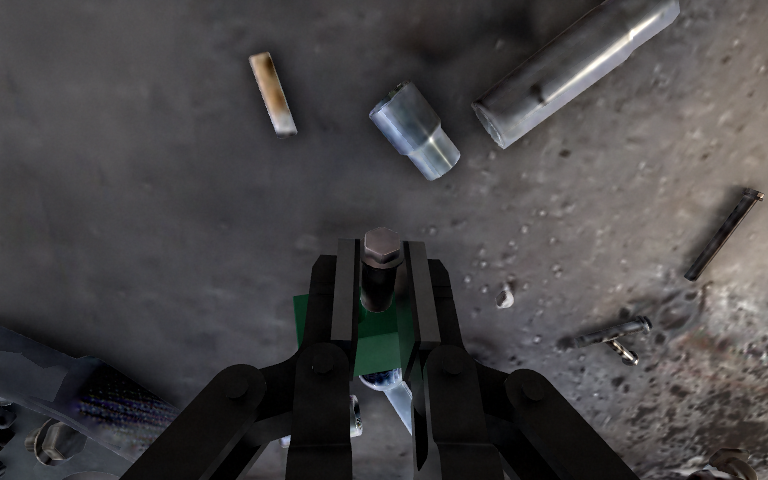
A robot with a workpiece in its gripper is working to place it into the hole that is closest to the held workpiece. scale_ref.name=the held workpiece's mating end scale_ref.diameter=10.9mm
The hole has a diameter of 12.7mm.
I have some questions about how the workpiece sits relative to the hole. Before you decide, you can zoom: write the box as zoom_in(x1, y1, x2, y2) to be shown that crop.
zoom_in(300, 200, 470, 370)
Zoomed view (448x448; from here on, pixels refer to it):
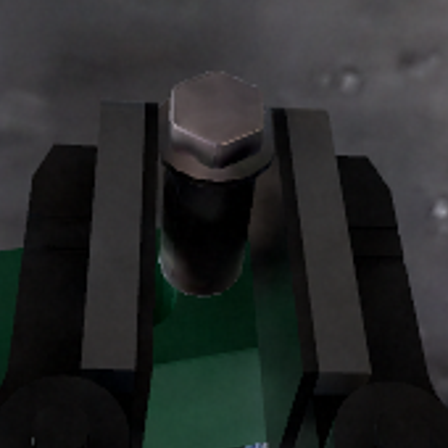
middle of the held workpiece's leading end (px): (201, 262)
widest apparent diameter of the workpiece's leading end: 84 px
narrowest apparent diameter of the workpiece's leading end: 68 px
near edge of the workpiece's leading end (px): (199, 298)
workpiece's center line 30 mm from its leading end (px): (218, 106)
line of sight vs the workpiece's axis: 35.3°
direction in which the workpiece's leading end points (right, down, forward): [-0.08, 0.68, 0.73]
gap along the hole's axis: 13.9 mm
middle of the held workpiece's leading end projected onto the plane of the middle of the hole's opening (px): (195, 315)

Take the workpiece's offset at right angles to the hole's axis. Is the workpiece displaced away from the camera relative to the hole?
No

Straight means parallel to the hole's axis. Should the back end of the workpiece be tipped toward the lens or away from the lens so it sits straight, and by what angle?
Toward the lens, 3.1°

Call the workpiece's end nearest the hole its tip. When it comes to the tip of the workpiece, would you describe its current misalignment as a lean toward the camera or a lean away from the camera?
Toward

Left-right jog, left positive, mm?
9.1 mm

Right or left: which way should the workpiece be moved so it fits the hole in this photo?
left

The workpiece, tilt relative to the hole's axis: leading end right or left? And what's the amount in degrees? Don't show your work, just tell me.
left, 0.1°
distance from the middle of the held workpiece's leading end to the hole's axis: 9.6 mm
